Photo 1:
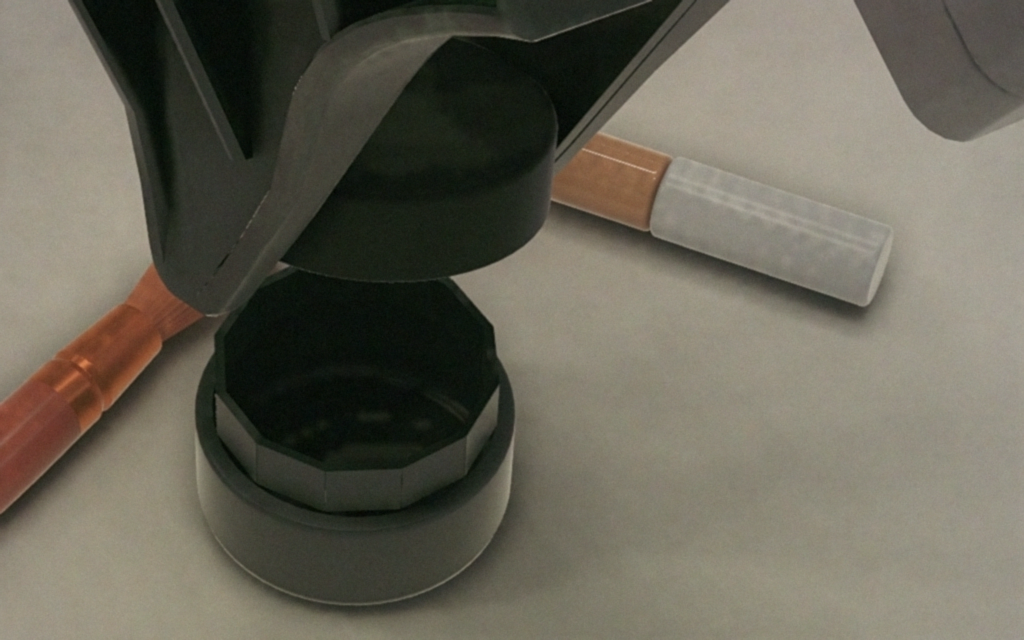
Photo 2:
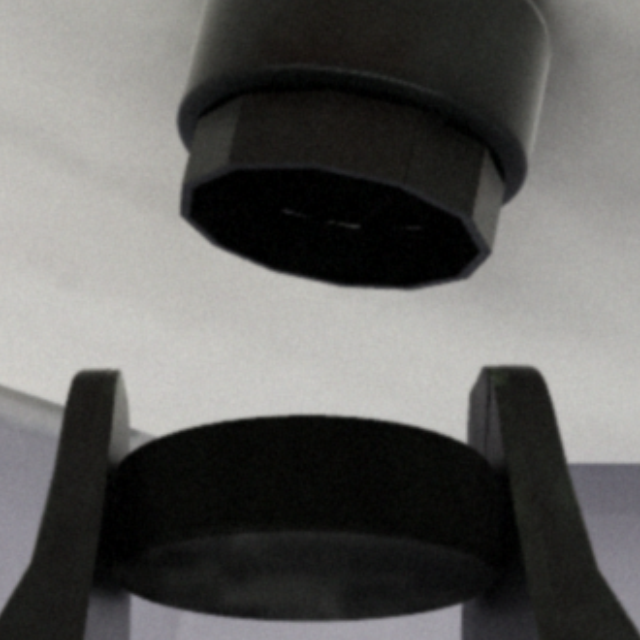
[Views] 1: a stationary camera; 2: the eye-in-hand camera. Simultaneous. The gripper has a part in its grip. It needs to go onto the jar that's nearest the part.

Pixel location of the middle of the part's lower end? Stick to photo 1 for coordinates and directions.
[376, 190]

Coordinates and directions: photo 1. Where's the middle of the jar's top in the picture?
[355, 359]

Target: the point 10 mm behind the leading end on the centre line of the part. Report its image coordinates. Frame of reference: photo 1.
[380, 127]

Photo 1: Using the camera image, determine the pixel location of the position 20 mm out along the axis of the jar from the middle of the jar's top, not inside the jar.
[357, 266]

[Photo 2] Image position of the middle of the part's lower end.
[299, 483]

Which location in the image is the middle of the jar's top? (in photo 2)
[328, 233]

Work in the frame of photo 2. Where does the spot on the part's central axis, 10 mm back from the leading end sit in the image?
[300, 559]

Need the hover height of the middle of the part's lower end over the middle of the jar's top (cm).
3.35

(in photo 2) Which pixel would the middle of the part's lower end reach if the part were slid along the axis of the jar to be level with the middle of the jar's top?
[352, 237]

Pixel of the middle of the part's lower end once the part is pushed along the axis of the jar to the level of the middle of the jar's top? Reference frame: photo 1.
[372, 348]

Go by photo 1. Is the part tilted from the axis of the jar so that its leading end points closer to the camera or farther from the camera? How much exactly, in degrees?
16 degrees closer

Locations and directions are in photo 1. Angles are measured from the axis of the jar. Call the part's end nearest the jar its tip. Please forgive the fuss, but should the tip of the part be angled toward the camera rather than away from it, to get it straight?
No

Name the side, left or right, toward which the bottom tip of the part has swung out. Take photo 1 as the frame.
left

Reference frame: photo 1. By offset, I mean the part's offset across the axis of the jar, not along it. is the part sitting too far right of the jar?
yes

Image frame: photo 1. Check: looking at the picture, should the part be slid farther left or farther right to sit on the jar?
Farther left

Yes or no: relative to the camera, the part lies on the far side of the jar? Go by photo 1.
Yes
